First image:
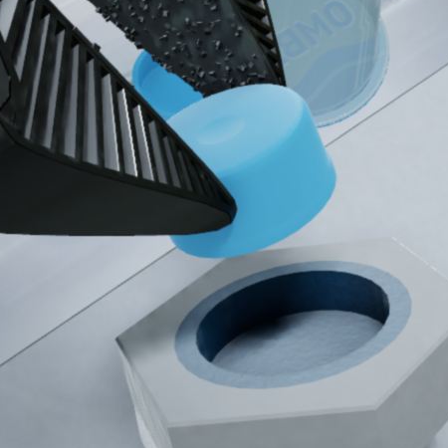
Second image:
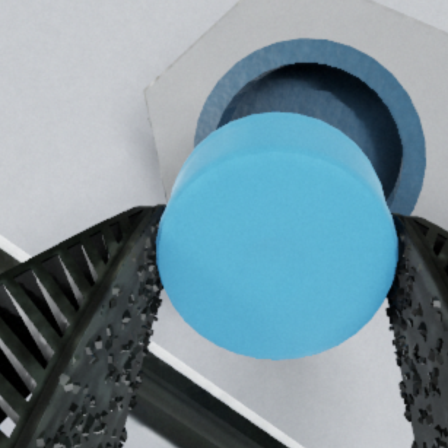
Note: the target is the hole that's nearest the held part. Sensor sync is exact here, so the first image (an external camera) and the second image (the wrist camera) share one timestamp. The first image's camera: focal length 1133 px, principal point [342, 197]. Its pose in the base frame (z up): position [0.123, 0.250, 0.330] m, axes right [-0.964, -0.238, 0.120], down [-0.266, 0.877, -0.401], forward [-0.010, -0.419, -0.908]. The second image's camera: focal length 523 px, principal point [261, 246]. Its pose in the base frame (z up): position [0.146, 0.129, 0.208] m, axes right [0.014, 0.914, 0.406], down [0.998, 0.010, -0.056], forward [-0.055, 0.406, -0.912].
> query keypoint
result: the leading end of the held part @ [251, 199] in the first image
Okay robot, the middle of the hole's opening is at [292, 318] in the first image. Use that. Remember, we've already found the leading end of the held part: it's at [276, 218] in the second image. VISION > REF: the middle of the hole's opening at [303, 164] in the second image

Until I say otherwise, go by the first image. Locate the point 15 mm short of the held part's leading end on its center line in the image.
[223, 134]

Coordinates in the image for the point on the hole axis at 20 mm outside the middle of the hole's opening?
[273, 228]

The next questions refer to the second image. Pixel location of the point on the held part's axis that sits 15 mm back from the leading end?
[275, 264]

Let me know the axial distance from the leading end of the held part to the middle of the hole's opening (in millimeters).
26 mm

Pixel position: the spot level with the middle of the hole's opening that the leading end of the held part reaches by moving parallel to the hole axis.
[303, 178]

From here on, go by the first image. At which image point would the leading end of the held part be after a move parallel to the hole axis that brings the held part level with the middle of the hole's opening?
[277, 319]

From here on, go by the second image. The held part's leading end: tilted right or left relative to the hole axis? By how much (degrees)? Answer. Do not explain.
Left, 12°

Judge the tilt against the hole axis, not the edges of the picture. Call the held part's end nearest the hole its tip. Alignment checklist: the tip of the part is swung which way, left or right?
left

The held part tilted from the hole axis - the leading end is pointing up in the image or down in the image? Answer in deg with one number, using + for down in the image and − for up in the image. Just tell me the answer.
-6

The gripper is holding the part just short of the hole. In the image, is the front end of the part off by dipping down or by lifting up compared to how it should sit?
up

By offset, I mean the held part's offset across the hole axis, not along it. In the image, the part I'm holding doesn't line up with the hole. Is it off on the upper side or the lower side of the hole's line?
lower

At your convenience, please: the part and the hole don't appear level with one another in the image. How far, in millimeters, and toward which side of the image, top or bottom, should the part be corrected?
Toward the top, 3 mm

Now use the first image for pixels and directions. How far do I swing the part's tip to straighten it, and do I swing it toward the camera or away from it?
9°, toward the camera
